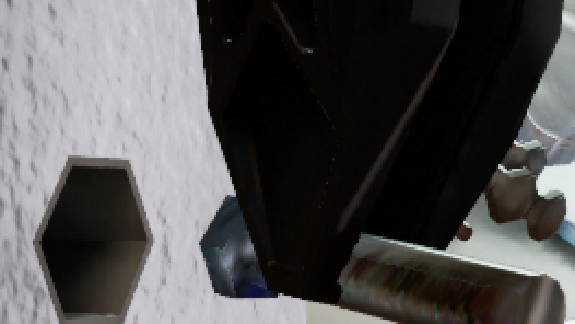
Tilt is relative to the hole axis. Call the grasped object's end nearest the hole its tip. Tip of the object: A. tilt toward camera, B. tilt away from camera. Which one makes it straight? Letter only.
A
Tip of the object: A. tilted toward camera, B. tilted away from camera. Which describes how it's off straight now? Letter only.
B
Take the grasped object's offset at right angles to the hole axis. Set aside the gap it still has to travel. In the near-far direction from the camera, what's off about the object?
It's too far from the camera.
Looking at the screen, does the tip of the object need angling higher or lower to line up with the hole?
Lower
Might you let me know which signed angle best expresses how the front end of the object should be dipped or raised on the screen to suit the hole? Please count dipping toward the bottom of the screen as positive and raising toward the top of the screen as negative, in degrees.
+8.4°
